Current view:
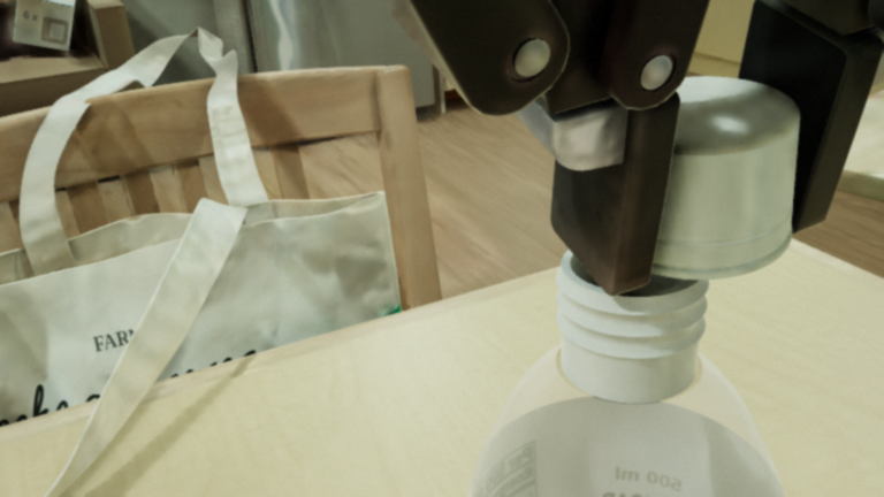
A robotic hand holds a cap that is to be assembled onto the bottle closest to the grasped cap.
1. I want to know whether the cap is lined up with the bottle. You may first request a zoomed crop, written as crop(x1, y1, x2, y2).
crop(450, 0, 870, 420)
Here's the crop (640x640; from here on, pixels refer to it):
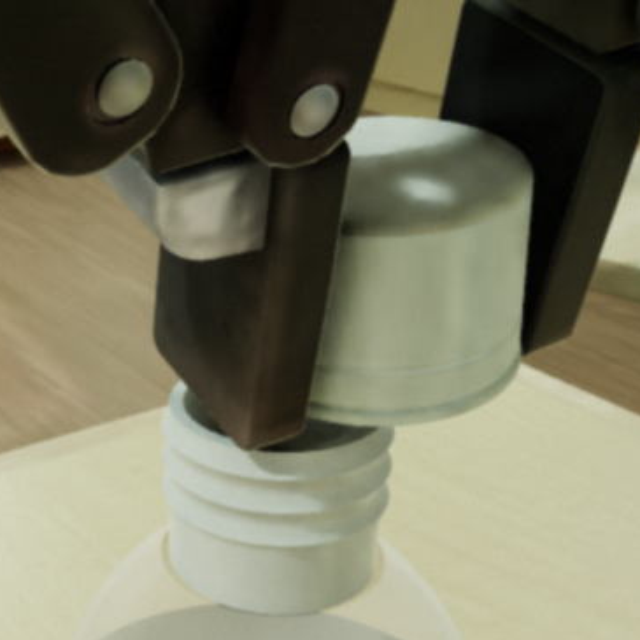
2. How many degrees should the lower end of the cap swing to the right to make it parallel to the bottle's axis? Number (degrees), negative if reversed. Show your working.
Lower end at (370,351)
20 mm back along its center line: (377,192)
If it were straight, that would be at (382,185)
The difference has a component of 5.5 px to the left
At about 9.57 px/mm, that's 5.5 / 9.57 = 0.6 mm
Its tail end leans asin(0.6 / 20) = 2° that way, so its lower end points to the right
Answer: -2
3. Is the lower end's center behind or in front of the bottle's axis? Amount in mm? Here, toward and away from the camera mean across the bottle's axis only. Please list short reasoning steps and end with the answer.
Lower end at (370,351), bottle at (276,401)
Gap along the axis ≈ 4.9 mm
Pushed straight on, it lands at (368,389)
Its miss has a component of 16.5 px away from the viewer
Scale that way ≈ 3.73 px/mm
Offset = 16.5 / 3.73 = 4.4 mm
Answer: 4.4 mm behind
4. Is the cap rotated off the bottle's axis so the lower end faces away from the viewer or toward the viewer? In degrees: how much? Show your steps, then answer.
If it were straight, the cap would be seen about 66° from end-on
It's seen about 60° from end-on
Its tail end leans 66 - 60 = 6° toward the viewer, so its lower end points away from the viewer
Answer: 6 deg away
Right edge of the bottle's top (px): (389,407)
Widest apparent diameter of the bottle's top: 219 px
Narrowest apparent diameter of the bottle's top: 95 px
